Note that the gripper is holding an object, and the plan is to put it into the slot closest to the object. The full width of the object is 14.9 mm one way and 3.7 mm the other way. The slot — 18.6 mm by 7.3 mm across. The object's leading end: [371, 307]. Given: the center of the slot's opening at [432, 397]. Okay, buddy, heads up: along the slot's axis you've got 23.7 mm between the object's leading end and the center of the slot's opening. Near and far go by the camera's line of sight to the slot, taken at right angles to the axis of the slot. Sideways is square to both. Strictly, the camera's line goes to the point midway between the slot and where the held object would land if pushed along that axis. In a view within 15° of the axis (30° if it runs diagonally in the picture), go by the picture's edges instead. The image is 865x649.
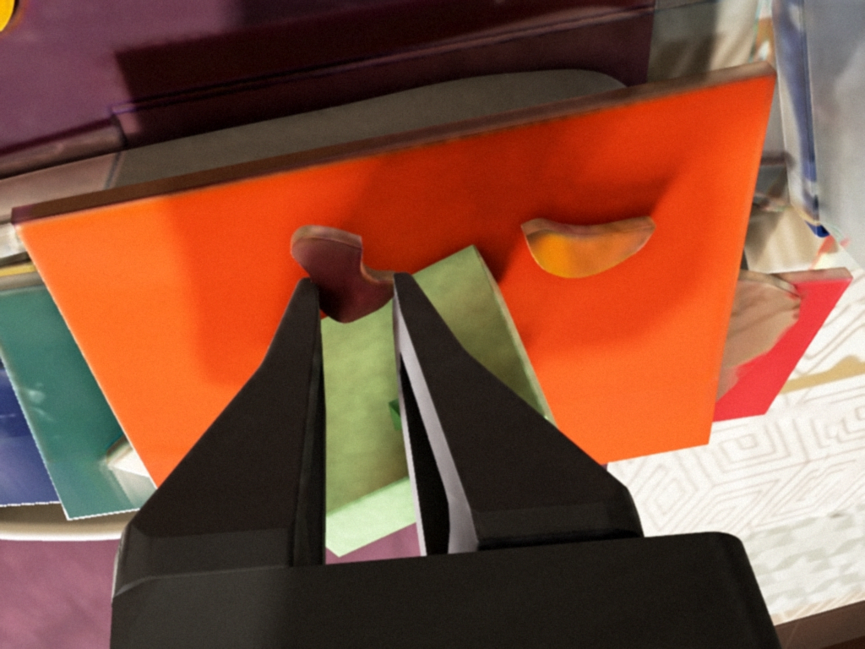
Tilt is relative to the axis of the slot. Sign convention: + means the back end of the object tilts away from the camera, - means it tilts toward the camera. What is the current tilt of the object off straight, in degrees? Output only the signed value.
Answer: +10
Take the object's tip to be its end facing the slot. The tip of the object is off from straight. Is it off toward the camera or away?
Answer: toward
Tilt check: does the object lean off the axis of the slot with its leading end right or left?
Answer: right
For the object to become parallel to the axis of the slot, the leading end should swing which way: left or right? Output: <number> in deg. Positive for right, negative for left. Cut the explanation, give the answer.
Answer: -3
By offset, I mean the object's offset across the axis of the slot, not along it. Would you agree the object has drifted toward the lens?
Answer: No
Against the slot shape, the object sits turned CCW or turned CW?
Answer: CW
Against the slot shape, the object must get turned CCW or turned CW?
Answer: CCW
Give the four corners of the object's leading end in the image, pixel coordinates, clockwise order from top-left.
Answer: [343, 315], [398, 286], [400, 299], [344, 328]
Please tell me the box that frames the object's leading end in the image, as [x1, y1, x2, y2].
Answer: [343, 286, 400, 328]
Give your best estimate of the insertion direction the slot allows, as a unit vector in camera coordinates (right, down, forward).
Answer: [0.38, 0.54, 0.75]
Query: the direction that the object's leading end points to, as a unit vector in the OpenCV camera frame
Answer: [0.49, 0.60, 0.63]
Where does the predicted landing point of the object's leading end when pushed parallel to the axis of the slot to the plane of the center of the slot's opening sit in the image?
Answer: [421, 372]
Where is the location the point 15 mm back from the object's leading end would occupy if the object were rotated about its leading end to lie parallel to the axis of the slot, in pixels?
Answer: [334, 259]
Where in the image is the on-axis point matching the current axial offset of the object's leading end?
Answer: [382, 333]
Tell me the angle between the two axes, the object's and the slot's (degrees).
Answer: 10
